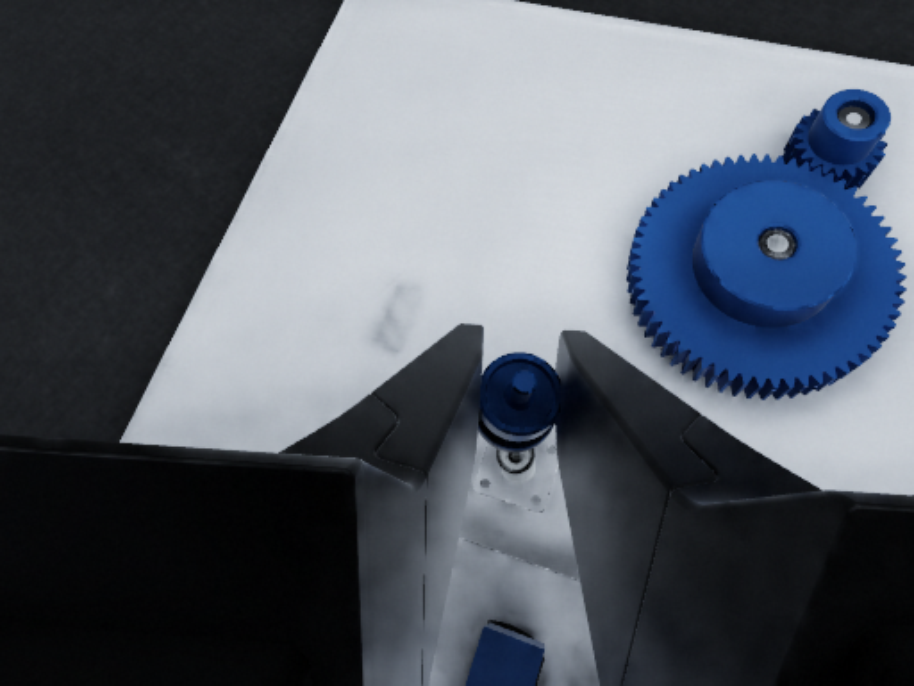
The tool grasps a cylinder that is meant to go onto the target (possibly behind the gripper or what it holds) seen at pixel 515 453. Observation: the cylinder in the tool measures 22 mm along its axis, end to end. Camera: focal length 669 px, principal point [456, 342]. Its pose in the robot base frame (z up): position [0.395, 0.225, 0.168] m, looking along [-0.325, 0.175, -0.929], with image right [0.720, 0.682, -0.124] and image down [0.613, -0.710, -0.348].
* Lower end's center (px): [513, 411]
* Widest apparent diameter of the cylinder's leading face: 83 px
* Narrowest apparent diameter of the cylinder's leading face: 80 px
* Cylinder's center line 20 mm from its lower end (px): [523, 385]
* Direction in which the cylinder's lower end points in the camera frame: [0.01, 0.29, 0.96]
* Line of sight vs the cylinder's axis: 12 degrees
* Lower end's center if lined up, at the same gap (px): [508, 420]
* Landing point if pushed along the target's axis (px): [519, 446]
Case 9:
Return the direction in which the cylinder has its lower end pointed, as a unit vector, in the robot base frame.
[-0.12, -0.03, -0.99]
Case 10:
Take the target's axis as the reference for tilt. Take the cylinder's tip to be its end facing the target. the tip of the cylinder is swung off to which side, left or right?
left
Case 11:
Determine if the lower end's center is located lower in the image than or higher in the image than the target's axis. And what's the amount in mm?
Higher, 1.6 mm
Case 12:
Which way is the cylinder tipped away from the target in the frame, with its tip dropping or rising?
rising
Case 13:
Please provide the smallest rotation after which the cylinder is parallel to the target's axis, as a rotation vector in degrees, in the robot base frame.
[2, -7, 0]
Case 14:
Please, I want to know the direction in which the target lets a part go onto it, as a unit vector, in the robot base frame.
[0.00, 0.00, -1.00]
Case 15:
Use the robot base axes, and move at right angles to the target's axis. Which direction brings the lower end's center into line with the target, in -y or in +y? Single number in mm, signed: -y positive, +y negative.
1.9
